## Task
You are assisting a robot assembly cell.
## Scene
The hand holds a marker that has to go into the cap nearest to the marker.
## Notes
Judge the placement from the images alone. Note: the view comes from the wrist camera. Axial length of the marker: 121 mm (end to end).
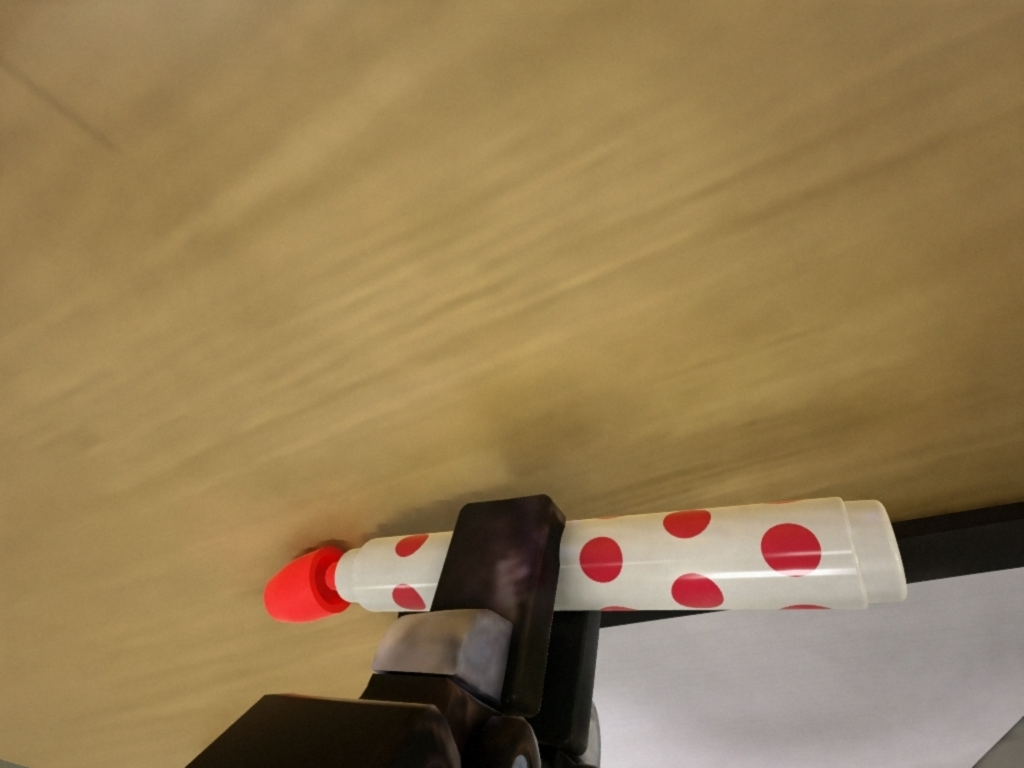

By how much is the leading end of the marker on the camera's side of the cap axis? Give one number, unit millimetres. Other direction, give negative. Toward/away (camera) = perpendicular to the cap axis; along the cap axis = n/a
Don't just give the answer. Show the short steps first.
Leading end at (332, 576), cap at (333, 579)
Gap along the axis ≈ 3.9 mm
Pushed straight in, it lands at (320, 580)
Its miss has a component of 12.7 px nearer to the camera
Scale that way ≈ 2.75 px/mm
Offset = 12.7 / 2.75 = 4.6 mm
Answer: +4.6

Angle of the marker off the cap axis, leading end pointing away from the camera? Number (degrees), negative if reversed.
+8

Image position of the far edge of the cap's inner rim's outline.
(349, 573)

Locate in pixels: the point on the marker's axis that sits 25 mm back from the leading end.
(408, 572)

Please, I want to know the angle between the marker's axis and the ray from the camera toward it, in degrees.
43

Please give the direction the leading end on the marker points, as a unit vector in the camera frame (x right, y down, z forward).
[-0.87, 0.20, 0.46]
